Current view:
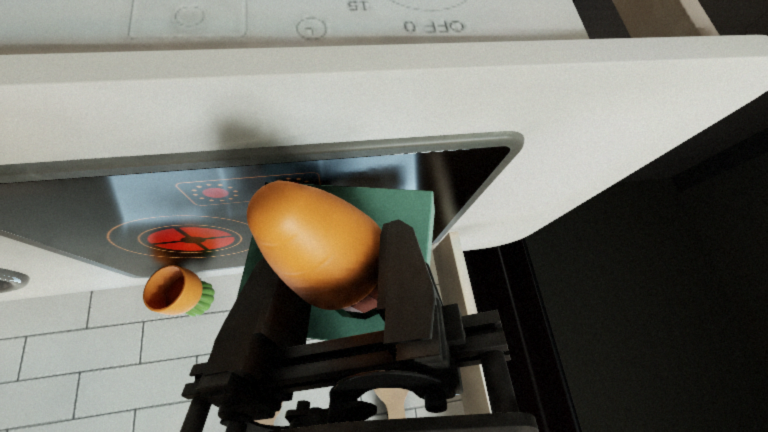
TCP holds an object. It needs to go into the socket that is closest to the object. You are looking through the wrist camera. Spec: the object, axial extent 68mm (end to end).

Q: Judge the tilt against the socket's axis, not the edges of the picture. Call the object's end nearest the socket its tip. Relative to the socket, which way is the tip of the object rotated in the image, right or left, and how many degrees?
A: Right, 9 degrees

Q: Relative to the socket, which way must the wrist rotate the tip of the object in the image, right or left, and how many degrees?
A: Left, 9 degrees

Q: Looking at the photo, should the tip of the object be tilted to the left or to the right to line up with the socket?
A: To the left.

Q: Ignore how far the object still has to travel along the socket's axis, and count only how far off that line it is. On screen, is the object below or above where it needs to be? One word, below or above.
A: below

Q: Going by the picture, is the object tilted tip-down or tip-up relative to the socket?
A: tip-down

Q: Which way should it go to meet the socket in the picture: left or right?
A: Left

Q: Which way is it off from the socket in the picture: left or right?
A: Right
